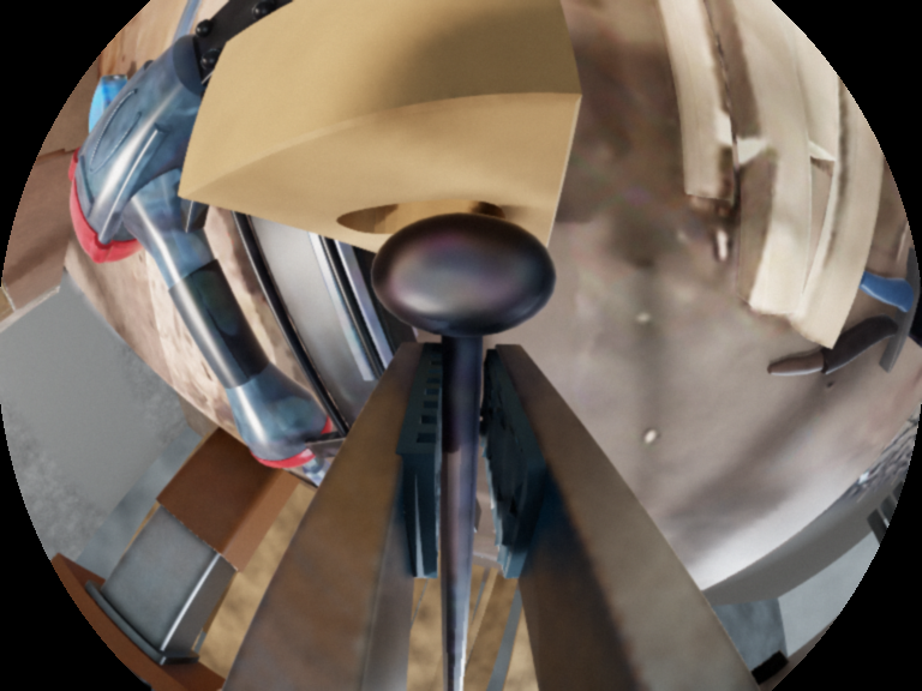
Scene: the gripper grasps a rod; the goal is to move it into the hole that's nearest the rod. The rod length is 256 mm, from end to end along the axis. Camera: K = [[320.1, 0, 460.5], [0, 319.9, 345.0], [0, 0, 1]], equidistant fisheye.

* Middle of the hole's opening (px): [419, 219]
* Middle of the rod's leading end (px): [463, 217]
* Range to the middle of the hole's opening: 7.9 cm
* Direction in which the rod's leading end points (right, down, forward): [0.03, -0.99, -0.12]
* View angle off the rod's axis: 74 degrees
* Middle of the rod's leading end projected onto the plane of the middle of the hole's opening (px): [463, 211]
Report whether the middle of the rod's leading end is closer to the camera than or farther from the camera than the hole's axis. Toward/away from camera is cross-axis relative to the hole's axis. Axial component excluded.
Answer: Closer
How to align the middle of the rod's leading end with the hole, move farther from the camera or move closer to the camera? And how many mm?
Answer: Farther, 6.9 mm
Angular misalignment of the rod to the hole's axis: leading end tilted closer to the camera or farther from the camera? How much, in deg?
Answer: 0 degrees
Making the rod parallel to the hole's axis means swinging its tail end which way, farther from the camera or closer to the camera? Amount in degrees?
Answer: 0 degrees
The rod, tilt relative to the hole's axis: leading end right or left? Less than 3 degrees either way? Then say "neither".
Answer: neither
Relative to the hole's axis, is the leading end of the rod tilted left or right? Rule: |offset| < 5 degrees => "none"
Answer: none
